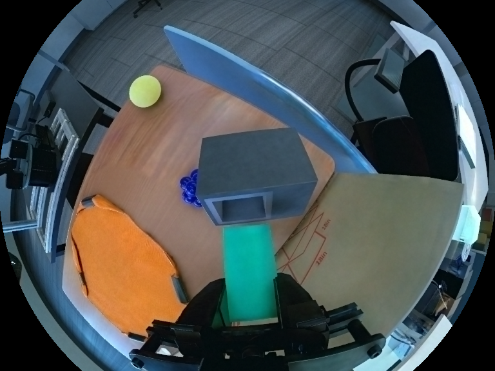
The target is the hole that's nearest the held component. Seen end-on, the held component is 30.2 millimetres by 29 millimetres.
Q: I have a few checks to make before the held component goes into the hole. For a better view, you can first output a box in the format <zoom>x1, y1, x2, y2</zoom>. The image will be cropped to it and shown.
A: <zoom>130, 151, 350, 371</zoom>
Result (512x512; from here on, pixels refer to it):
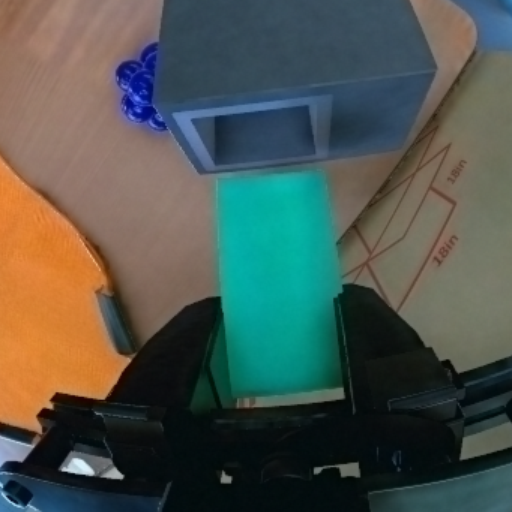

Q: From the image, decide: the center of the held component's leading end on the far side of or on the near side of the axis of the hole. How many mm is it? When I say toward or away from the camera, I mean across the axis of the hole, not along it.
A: 5.9 mm to the far side

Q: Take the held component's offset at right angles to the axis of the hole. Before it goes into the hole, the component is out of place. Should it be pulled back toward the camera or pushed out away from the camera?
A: Pulled back

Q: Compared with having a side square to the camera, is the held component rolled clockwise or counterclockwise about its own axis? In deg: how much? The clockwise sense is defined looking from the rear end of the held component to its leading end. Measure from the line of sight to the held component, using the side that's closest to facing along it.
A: 2 degrees clockwise

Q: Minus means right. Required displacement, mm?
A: 1.9 mm

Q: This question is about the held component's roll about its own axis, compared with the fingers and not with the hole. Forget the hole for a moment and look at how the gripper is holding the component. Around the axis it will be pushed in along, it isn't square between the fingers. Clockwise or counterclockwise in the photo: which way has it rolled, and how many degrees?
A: clockwise, 8 degrees

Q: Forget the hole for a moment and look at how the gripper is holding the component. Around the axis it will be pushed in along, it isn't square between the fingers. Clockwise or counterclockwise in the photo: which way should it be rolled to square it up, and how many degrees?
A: counterclockwise, 8 degrees

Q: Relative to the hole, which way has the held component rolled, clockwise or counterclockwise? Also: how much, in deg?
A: 5 degrees clockwise

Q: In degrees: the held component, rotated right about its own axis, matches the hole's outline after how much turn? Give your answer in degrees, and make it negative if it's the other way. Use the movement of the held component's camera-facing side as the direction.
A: -5

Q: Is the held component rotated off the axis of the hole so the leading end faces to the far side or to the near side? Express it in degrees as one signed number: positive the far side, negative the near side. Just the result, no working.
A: +3
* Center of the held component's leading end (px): [270, 192]
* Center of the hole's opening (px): [259, 139]
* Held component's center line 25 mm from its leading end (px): [278, 270]
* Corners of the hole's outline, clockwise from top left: [189, 118], [317, 103], [316, 154], [215, 165]
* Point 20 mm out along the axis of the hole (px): [264, 199]
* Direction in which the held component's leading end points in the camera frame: [-0.09, -0.79, 0.61]
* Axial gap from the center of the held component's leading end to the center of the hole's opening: 16.0 mm
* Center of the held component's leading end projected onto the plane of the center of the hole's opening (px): [266, 146]
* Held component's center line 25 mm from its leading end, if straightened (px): [278, 271]
